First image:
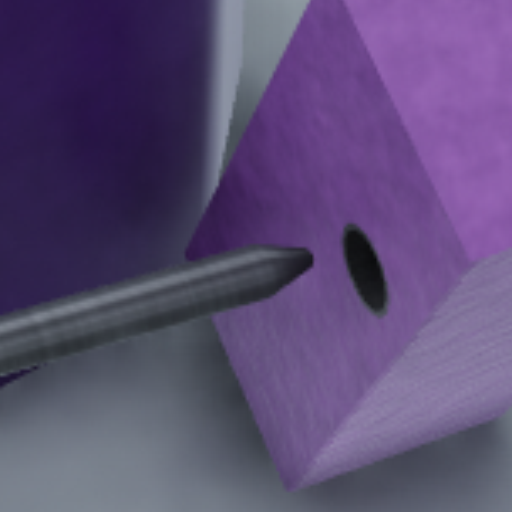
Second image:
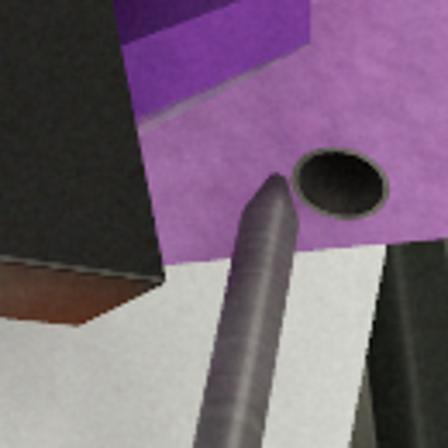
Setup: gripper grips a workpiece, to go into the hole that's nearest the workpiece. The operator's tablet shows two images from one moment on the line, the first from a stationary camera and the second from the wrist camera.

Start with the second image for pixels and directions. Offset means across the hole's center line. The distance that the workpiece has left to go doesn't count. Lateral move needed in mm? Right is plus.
5.3 mm

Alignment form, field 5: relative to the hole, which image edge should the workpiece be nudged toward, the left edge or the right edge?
Right edge

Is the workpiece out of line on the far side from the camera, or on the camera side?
On the camera side, 1.7 mm.

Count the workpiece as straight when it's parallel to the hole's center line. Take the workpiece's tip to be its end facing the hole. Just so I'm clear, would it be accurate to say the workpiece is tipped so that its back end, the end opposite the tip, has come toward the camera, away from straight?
Yes

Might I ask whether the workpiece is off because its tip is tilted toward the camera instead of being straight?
No
